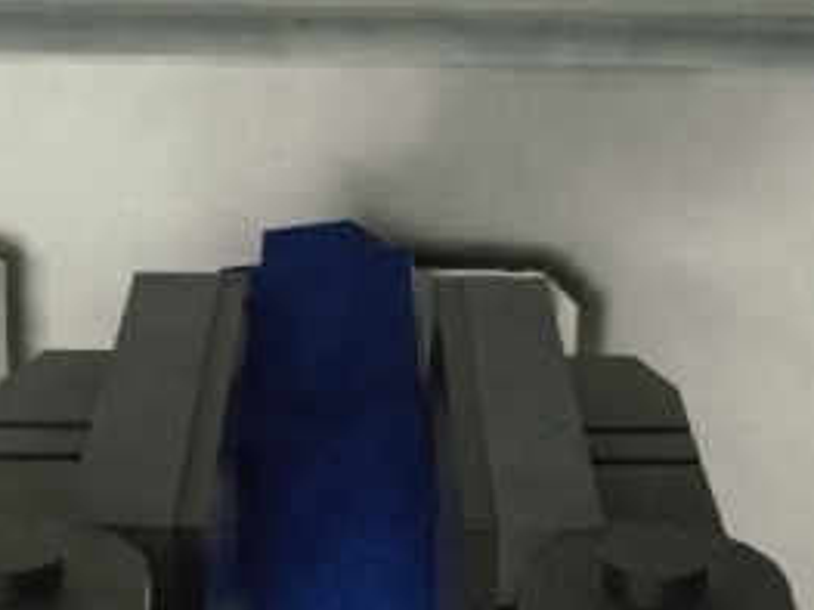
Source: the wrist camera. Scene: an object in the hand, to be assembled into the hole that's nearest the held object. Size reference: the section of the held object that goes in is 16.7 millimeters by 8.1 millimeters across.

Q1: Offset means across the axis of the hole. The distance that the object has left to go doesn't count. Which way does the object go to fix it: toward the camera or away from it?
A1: Away from the camera, 7.6 mm.
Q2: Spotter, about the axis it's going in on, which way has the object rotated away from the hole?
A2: Counterclockwise
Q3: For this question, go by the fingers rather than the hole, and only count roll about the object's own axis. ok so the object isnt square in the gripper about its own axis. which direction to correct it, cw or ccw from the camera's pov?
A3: cw
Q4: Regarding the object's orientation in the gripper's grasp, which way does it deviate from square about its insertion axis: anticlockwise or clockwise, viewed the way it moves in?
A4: Anticlockwise
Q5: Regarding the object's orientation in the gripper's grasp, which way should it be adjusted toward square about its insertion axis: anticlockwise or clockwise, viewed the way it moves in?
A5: Clockwise
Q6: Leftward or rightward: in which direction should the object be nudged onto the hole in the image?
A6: Rightward
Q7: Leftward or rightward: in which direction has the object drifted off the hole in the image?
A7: Leftward
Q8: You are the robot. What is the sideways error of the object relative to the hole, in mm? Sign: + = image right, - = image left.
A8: -9.8 mm
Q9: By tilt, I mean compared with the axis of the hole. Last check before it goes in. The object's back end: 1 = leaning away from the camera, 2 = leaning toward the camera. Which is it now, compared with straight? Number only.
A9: 1
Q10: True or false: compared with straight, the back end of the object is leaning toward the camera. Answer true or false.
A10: false
